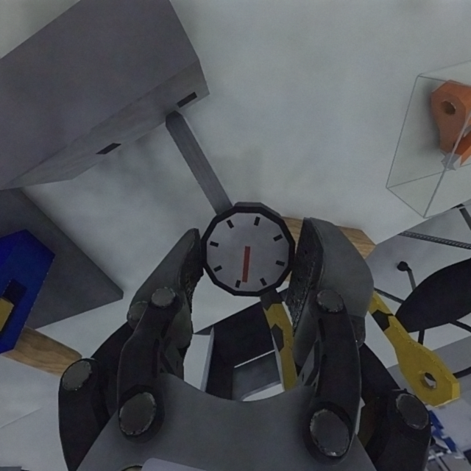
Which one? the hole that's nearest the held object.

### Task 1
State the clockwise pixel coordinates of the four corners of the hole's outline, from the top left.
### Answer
[174, 104], [194, 91], [197, 97], [179, 108]
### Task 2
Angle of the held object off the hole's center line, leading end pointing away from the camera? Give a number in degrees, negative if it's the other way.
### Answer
6.6
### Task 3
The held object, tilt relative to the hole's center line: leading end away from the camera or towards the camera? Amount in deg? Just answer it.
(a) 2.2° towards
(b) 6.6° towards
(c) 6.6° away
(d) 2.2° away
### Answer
c
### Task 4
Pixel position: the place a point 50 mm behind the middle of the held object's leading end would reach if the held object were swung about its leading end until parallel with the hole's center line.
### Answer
[225, 208]
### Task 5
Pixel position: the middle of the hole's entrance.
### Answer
[186, 100]
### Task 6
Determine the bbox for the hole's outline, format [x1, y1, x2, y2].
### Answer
[174, 91, 197, 108]
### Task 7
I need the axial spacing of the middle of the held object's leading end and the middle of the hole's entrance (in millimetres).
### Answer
0.5 mm
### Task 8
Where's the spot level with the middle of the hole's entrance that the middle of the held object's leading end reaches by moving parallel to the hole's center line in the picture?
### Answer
[171, 113]
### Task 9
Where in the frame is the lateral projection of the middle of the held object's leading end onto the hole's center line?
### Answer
[187, 101]
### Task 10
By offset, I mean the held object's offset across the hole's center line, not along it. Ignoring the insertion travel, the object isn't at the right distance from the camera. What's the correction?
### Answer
Bring it closer to the camera.
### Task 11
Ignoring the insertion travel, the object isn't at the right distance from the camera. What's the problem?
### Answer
It's too far from the camera.
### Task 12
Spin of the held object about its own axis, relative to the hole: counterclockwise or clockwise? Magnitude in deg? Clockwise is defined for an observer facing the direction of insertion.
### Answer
counterclockwise, 3.0°
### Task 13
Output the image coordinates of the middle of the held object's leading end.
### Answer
[171, 114]
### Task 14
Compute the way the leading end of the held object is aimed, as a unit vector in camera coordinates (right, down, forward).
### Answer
[-0.49, -0.86, -0.16]
